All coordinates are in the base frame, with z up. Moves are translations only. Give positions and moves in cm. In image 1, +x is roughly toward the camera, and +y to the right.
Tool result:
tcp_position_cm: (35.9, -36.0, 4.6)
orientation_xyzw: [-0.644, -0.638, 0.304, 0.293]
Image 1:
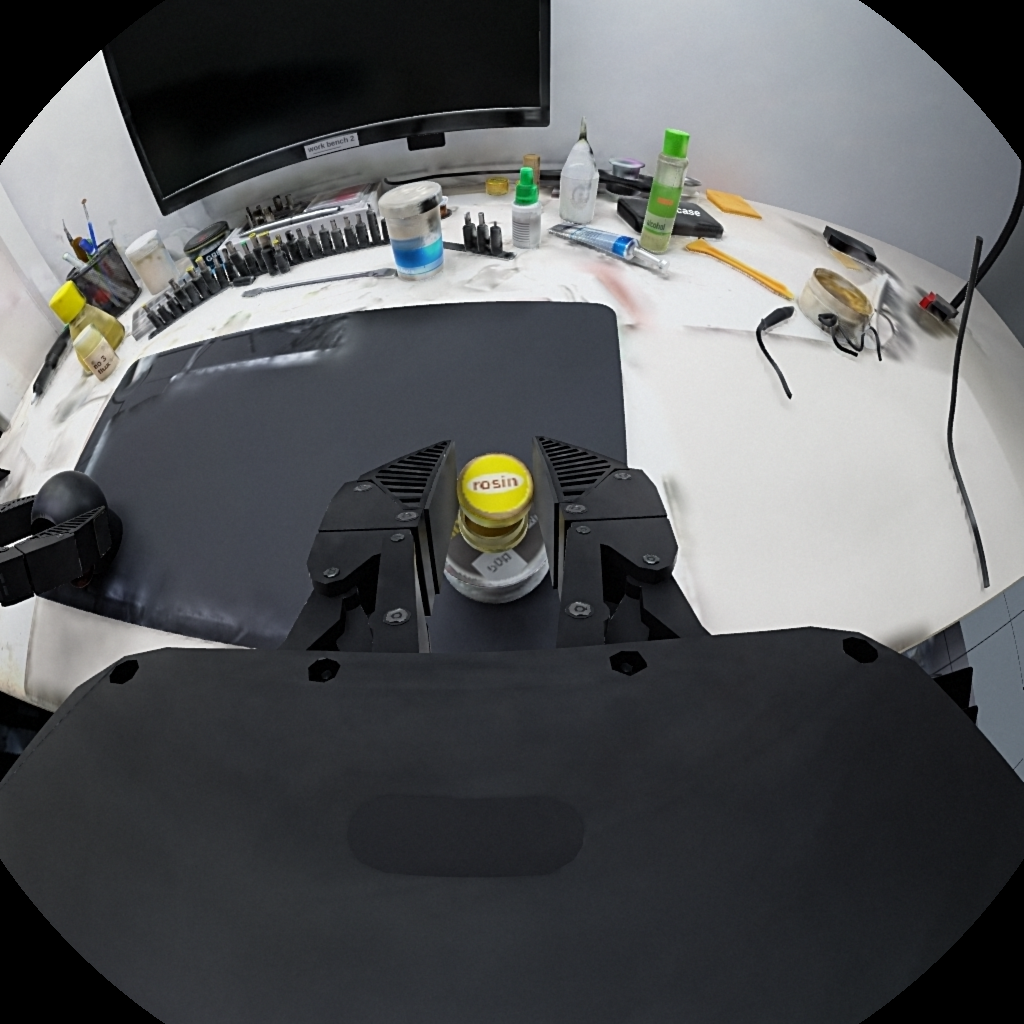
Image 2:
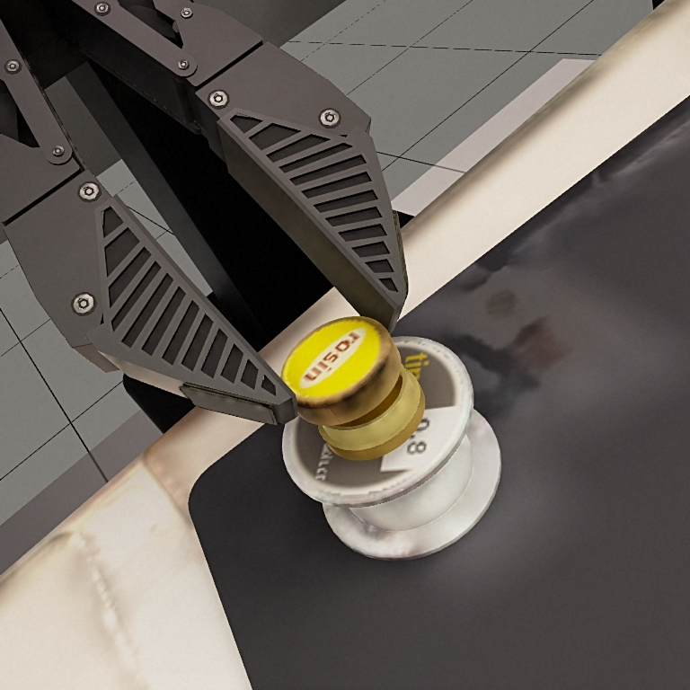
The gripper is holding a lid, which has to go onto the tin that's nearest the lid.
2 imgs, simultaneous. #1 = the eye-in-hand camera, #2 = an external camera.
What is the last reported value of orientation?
[-0.644, -0.638, 0.304, 0.293]

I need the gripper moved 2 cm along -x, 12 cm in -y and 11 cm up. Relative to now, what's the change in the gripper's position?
(-2.0, -12.0, 11.0)
